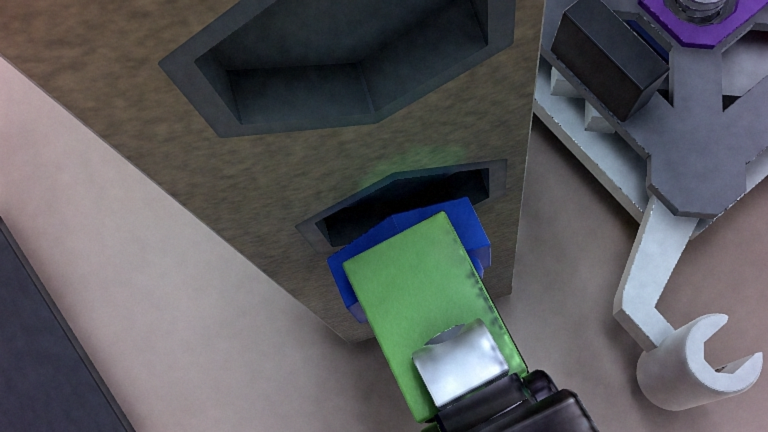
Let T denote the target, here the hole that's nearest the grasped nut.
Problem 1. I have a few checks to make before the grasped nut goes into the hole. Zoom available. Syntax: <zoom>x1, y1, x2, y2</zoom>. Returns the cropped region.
<zoom>280, 50, 600, 370</zoom>
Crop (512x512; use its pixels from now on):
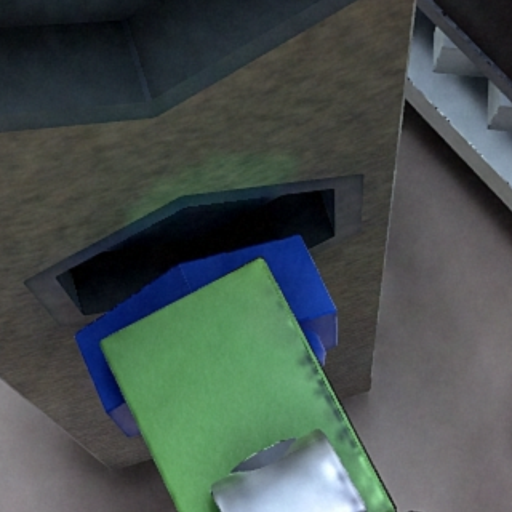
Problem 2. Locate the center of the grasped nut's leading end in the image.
x=194, y=302
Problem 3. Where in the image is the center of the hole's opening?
x=201, y=255
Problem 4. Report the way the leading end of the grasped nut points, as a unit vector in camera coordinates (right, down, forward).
[-0.39, -0.87, 0.31]
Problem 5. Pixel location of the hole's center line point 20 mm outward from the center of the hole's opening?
x=243, y=389
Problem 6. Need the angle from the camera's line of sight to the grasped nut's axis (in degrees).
74
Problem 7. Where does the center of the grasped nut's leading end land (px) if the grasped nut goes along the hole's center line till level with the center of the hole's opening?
x=184, y=272
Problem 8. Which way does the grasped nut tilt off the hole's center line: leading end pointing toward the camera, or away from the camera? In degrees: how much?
1° away
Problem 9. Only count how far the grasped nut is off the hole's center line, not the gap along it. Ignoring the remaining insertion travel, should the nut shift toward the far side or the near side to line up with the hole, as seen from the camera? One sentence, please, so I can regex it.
It should shift toward the near side.
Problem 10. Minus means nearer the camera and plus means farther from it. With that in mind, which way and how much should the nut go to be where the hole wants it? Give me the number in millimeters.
-5.3 mm
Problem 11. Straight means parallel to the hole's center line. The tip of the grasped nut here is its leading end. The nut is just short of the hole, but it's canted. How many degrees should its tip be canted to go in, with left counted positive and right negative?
-7°
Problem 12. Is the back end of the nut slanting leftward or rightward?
It slants rightward.
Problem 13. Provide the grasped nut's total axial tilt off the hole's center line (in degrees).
7
